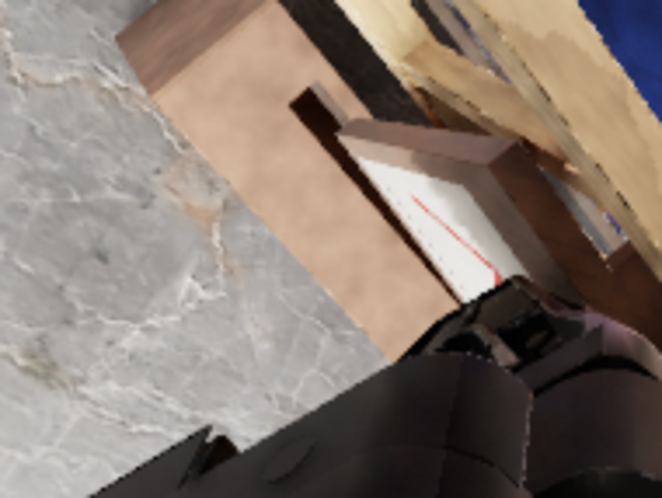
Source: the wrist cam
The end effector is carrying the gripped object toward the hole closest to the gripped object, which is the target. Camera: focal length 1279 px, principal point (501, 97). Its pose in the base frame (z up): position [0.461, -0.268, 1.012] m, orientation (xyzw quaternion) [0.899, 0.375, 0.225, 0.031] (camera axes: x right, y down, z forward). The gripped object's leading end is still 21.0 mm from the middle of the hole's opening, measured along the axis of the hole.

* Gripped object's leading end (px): (459, 276)
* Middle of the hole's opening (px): (415, 226)
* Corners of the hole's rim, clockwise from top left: (286, 105), (317, 79), (528, 333), (502, 357)
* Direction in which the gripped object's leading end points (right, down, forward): [-0.33, -0.02, 0.94]
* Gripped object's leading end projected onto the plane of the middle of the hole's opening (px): (421, 239)
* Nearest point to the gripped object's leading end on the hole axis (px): (452, 262)
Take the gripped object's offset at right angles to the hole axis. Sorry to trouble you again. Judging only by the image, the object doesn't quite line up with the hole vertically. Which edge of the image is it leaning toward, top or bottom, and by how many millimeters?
Bottom, 2.9 mm
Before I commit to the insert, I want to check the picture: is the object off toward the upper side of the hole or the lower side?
It's off toward the lower side in the picture.
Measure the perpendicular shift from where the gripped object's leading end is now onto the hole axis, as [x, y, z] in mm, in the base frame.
[-3.0, 1.0, 0.0]
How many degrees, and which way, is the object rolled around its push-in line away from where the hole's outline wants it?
4.2° clockwise.
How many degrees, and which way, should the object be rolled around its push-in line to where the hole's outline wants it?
4.2° counterclockwise.
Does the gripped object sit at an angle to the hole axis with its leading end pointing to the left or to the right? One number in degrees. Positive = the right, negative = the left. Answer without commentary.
2.5
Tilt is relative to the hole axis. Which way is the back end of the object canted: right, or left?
It's canted left.
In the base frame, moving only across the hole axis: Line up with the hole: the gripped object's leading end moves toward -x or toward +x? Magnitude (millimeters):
3.0 mm -x
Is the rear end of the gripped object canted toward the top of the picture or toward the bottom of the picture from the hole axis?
Up
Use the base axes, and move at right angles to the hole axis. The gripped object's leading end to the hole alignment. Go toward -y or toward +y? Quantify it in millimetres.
1.0 mm +y
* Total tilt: 12.5 degrees
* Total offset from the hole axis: 3.2 mm
